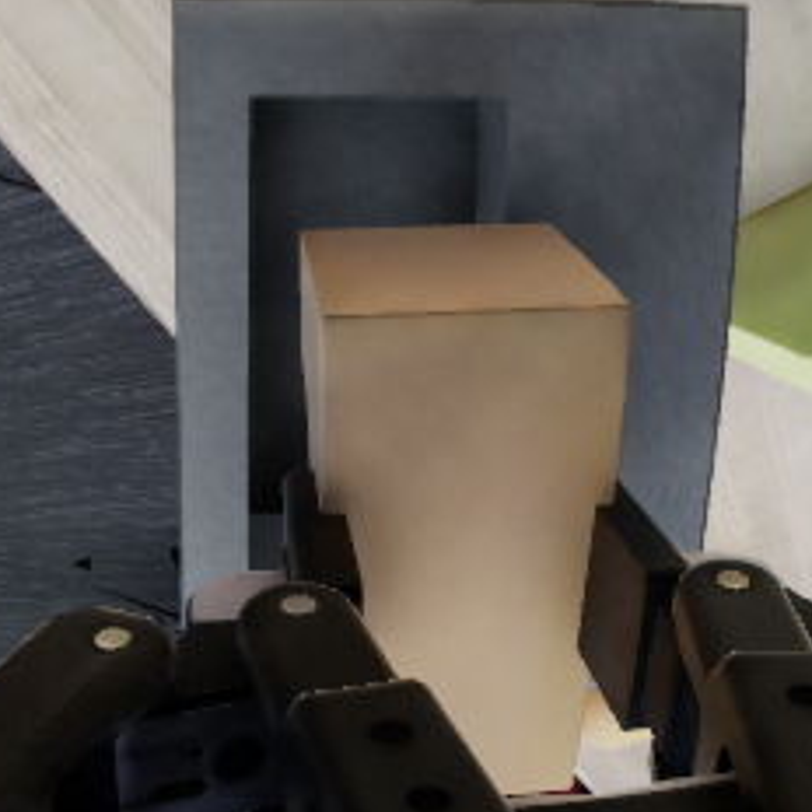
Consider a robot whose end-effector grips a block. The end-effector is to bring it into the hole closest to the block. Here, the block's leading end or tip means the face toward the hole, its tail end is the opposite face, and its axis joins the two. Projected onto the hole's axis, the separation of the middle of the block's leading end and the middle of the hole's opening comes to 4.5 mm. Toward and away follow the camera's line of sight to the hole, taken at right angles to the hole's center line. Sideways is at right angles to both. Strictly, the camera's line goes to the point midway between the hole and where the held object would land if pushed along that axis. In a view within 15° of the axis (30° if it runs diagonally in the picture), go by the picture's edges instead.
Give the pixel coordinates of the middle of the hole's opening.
x=374, y=346
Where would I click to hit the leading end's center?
x=418, y=456
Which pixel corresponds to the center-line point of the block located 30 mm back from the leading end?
x=452, y=554
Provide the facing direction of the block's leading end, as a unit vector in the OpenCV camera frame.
[-0.01, -0.27, 0.96]
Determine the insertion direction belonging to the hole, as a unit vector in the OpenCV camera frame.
[0.01, -0.19, 0.98]
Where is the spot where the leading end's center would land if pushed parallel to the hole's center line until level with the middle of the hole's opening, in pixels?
x=414, y=446
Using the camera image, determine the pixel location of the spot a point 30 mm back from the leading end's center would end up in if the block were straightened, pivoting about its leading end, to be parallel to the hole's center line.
x=449, y=539
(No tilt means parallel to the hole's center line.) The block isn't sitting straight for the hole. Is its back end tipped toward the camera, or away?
Away
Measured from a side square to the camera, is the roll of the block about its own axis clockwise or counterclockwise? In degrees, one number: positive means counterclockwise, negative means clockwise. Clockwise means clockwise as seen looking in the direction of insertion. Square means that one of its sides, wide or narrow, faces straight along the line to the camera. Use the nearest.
-19
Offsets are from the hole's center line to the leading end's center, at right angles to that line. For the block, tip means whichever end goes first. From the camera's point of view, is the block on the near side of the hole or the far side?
The far side.
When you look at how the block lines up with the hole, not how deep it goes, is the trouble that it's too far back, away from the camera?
Yes
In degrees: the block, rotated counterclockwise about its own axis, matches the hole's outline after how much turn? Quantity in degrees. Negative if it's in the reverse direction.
-1
